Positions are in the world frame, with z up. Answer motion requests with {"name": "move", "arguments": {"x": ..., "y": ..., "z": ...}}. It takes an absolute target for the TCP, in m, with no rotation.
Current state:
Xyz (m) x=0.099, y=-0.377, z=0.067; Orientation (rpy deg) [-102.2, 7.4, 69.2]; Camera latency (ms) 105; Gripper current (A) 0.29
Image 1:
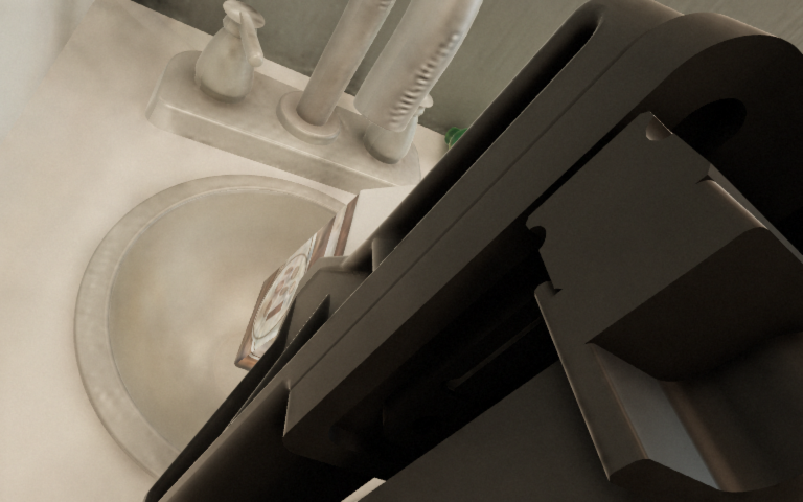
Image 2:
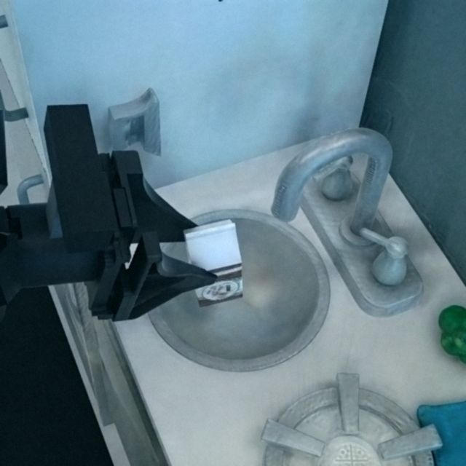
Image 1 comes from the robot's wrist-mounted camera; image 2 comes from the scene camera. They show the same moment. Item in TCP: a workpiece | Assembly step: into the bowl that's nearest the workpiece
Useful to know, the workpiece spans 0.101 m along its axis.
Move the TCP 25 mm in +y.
{"name": "move", "arguments": {"x": 0.099, "y": -0.352, "z": 0.067}}
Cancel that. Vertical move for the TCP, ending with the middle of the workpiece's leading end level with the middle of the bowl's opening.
{"name": "move", "arguments": {"x": 0.099, "y": -0.377, "z": 0.055}}
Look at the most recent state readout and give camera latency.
105 ms
